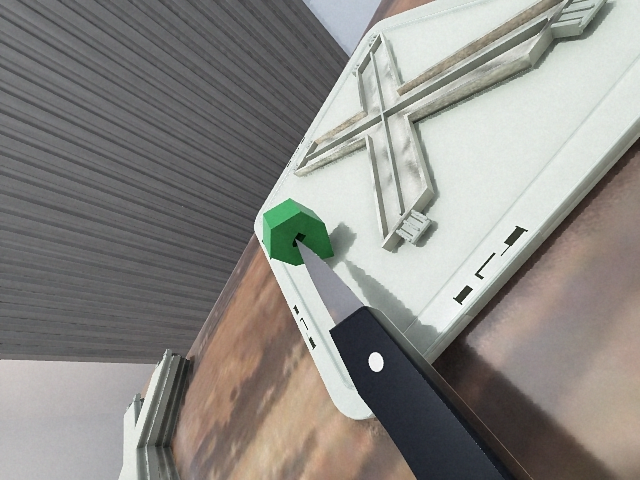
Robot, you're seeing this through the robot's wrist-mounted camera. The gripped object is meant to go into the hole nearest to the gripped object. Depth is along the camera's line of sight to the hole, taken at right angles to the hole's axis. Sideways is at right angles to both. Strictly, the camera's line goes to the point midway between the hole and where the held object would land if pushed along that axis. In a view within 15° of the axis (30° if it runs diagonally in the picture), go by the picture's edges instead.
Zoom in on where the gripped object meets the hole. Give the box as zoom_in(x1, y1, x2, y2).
zoom_in(250, 180, 350, 280)
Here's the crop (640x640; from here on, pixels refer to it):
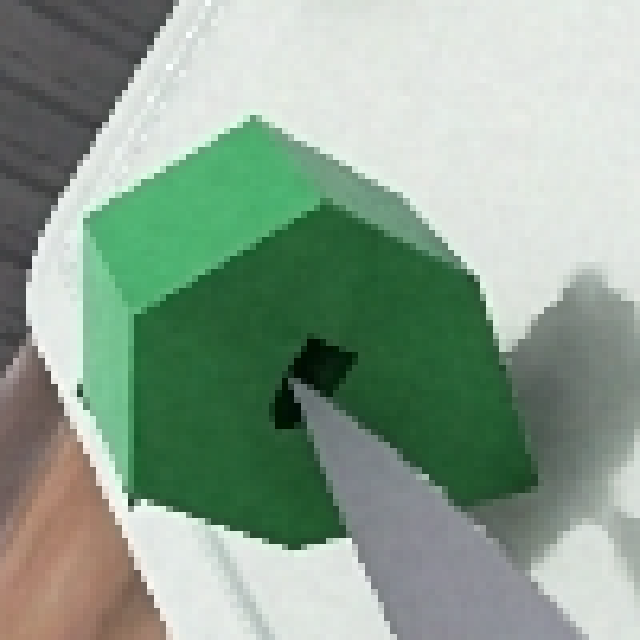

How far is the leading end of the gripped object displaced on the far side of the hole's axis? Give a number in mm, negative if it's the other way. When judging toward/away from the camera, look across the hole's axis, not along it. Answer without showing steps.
-2
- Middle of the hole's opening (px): (306, 388)
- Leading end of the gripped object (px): (292, 377)
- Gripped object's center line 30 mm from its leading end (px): (411, 552)
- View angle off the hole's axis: 37°
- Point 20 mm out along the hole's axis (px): (380, 501)
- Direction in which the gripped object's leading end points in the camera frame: [-0.41, -0.49, 0.77]
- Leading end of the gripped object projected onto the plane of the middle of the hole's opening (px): (290, 375)
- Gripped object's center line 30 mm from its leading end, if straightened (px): (408, 558)
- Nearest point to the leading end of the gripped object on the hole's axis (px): (308, 390)
